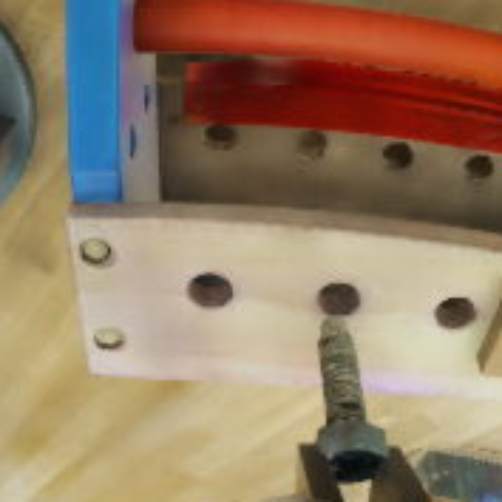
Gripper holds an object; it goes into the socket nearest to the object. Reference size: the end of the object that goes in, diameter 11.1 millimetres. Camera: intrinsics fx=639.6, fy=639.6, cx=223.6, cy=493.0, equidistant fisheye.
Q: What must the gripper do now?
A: Swing the object's rear end 5° closer to the camera, pivoting on its leading end. Shift the object 2 mm right. Then push it straight in.
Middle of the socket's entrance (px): [337, 300]
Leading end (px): [333, 324]
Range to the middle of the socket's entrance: 20.8 cm
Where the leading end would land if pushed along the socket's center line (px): [330, 301]
